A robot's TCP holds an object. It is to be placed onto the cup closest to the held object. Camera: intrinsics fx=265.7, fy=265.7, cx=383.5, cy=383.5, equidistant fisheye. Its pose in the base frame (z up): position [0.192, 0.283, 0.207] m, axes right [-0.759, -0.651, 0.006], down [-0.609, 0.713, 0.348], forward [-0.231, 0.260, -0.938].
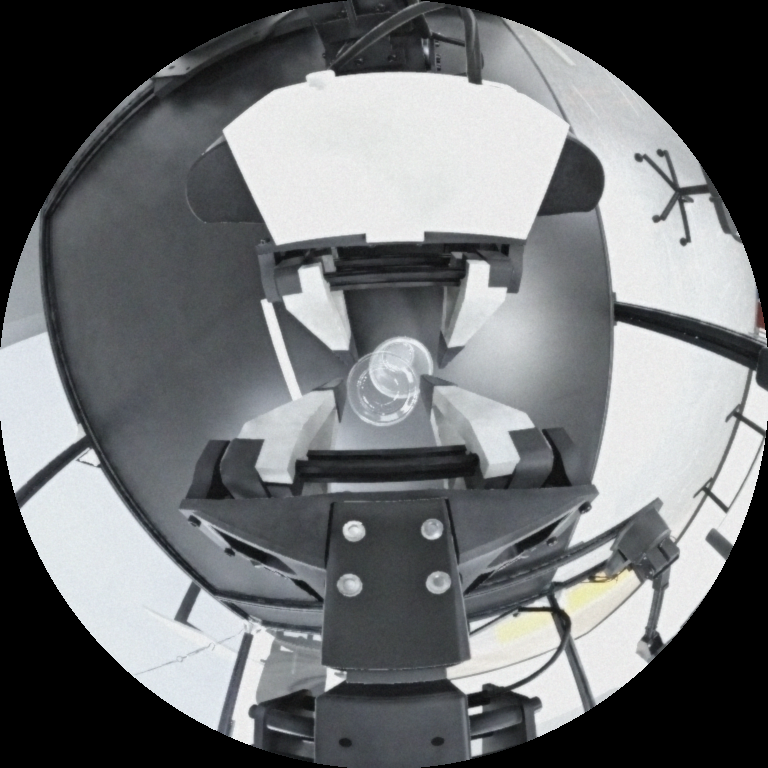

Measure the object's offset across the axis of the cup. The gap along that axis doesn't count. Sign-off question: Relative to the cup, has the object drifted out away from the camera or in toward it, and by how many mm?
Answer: Out away from the camera, 7.5 mm

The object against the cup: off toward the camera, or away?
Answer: away

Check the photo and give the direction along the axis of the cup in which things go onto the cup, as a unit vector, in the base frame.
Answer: [0.00, 0.00, -1.00]

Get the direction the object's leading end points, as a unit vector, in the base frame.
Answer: [-0.21, 0.24, -0.95]

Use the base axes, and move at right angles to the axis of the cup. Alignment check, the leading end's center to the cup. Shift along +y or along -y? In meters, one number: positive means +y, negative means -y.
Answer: -0.0148

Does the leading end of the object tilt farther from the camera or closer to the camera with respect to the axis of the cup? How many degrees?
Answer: farther, 18°

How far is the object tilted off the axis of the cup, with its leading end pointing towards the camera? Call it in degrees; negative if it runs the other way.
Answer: -18

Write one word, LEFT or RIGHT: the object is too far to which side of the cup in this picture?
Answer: LEFT
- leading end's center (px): (383, 388)
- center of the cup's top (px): (401, 369)
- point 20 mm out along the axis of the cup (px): (403, 378)
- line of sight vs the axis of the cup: 18°
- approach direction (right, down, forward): [-0.01, -0.35, 0.94]
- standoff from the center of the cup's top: 0.0133 m
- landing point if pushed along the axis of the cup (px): (383, 381)
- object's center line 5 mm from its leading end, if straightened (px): (383, 391)
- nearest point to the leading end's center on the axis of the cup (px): (402, 375)
